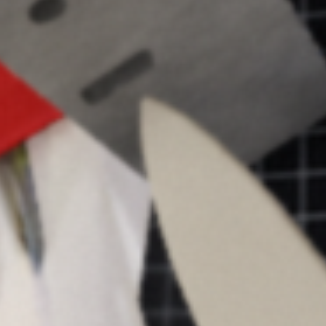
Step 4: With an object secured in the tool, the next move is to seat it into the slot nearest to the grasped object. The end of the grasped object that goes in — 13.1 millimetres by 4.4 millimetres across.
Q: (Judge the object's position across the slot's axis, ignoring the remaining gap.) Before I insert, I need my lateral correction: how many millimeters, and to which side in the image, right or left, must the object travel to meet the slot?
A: 2.7 mm, left

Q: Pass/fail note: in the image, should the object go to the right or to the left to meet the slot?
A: To the left

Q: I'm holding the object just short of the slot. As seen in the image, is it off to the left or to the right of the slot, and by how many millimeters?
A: To the right, 2.7 mm

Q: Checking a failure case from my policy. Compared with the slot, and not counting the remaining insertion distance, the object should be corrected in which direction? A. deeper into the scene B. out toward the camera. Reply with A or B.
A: B

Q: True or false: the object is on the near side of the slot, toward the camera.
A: False

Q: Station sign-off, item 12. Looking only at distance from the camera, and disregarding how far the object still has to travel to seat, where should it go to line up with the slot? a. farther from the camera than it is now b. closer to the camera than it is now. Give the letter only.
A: b

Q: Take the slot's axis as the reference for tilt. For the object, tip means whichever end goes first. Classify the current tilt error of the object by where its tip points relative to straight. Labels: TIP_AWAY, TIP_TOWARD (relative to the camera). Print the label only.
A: TIP_AWAY
